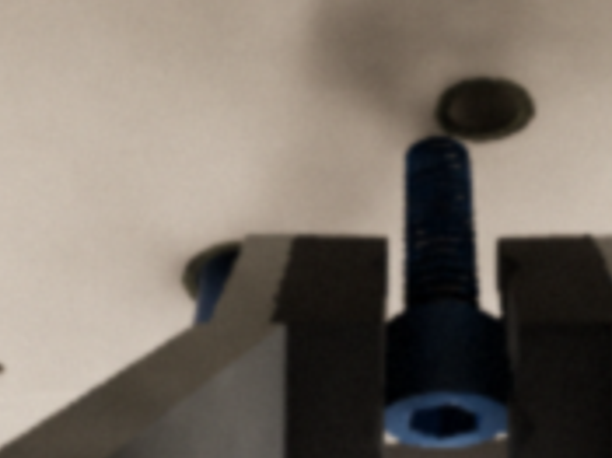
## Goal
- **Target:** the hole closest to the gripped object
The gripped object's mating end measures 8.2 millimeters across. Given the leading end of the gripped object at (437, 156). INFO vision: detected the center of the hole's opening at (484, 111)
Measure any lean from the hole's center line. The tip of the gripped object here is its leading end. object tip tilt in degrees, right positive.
2

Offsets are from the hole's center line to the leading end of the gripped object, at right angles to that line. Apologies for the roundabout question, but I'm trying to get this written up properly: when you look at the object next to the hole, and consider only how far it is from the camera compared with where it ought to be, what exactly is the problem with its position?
It's too far from the camera

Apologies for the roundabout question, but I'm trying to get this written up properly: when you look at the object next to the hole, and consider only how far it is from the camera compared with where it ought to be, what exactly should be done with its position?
Move it closer to the camera

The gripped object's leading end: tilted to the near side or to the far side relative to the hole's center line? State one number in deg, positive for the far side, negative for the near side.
-1

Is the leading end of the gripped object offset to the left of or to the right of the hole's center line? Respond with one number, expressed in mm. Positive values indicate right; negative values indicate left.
-6.3

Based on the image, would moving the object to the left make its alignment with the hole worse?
Yes

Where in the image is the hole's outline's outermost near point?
(482, 87)

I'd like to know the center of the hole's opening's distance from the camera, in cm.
10.5 cm

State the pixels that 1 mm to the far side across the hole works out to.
5.2

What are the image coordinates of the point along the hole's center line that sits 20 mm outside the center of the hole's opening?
(505, 272)

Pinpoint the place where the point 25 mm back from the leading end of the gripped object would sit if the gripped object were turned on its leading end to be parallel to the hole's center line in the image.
(452, 383)

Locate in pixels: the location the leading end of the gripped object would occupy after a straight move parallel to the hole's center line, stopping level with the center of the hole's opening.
(436, 133)
